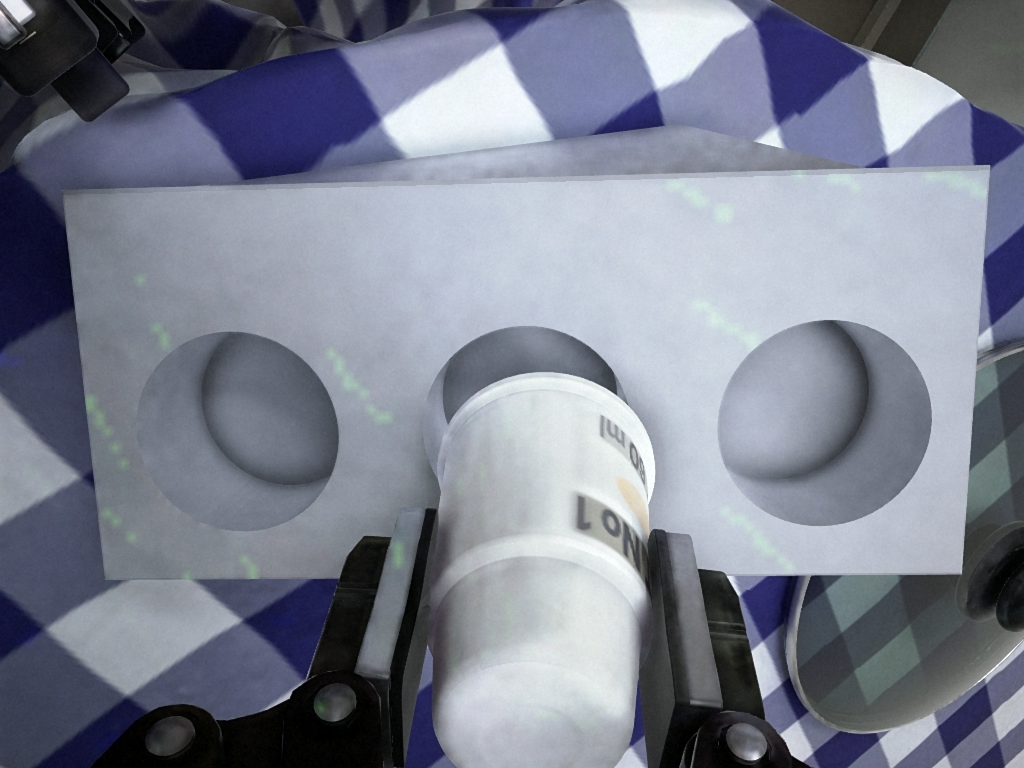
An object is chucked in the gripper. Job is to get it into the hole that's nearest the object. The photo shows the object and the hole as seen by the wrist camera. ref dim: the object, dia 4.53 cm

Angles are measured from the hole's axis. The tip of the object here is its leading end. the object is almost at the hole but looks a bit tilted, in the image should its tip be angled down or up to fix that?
its tip should be angled down.

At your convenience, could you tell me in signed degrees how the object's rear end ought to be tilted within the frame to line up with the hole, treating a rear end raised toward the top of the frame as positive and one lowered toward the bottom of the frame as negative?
+16°

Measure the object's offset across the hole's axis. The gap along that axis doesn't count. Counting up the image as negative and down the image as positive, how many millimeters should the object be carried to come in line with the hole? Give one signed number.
-5.9 mm

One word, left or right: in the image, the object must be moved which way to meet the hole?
left

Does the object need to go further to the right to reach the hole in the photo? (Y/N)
N

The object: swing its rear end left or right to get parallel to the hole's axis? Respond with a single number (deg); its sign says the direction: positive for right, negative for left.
1
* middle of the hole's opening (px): (526, 429)
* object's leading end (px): (545, 467)
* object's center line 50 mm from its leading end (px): (536, 633)
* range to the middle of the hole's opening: 19.1 cm
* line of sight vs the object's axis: 32°

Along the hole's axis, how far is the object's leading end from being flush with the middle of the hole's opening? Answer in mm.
Hard to tell from nearly end-on: roughly 4 to 24 mm. A side view would settle it.
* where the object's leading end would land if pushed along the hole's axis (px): (545, 455)
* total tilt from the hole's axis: 16°
